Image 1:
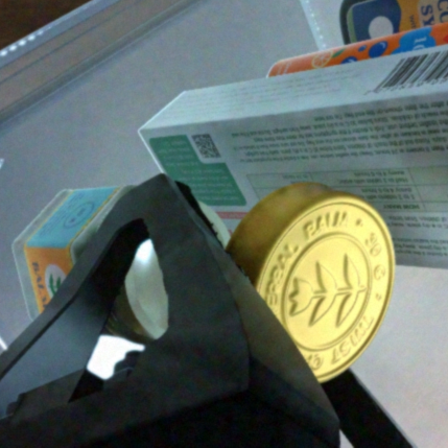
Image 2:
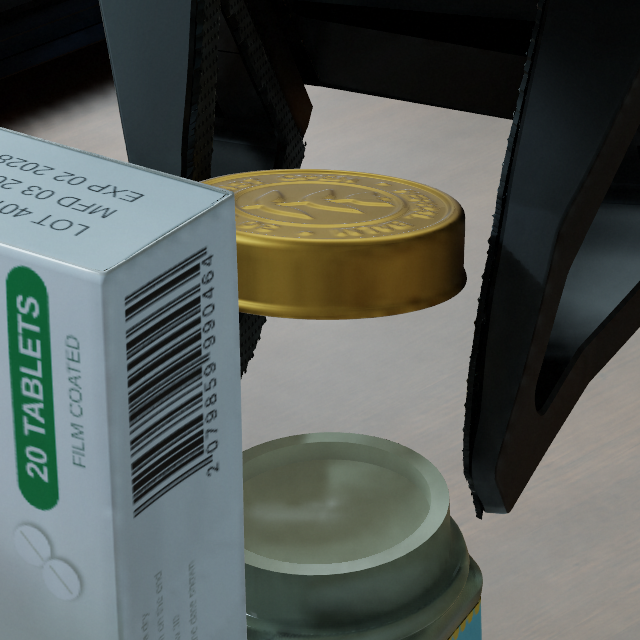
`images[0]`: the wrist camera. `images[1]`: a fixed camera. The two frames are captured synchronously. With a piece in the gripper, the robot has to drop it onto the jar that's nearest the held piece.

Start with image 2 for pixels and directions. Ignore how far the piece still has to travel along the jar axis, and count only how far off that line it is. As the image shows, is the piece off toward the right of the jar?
Yes
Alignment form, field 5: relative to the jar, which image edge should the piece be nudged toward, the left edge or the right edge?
Left edge
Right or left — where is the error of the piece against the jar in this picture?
Right
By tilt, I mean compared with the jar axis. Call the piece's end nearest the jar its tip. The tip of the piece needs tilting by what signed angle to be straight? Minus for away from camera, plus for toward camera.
-13.6°
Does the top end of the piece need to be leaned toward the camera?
Yes
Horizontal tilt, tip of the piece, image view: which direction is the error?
Left
